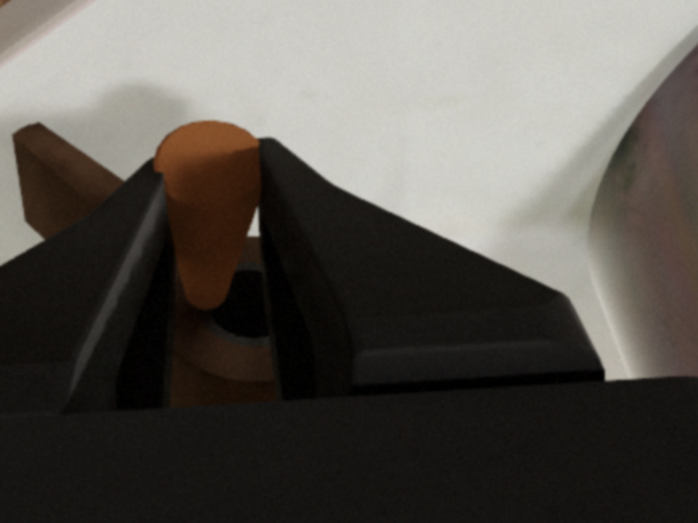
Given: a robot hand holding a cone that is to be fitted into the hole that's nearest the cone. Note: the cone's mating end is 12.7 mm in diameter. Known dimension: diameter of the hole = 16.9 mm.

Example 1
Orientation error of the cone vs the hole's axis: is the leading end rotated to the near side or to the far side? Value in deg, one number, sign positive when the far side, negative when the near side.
11
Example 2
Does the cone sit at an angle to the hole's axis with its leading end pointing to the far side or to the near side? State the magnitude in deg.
11° to the far side
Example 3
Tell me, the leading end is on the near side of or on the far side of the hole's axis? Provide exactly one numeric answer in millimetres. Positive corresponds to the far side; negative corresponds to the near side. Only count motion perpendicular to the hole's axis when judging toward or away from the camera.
-0.1
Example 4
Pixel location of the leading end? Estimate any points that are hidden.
(205, 294)
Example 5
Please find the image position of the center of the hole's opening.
(251, 302)
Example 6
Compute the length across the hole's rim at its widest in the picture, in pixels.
89
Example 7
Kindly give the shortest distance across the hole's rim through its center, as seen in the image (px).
67
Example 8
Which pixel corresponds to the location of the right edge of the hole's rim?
(296, 306)
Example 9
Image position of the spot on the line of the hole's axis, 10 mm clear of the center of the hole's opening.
(255, 266)
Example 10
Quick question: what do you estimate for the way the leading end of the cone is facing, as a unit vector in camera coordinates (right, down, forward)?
[-0.11, 0.58, 0.81]
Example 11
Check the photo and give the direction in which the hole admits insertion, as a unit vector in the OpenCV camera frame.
[-0.11, 0.73, 0.67]
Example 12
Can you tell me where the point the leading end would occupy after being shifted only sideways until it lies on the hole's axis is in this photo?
(252, 298)
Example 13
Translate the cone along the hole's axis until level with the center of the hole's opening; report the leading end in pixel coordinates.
(205, 299)
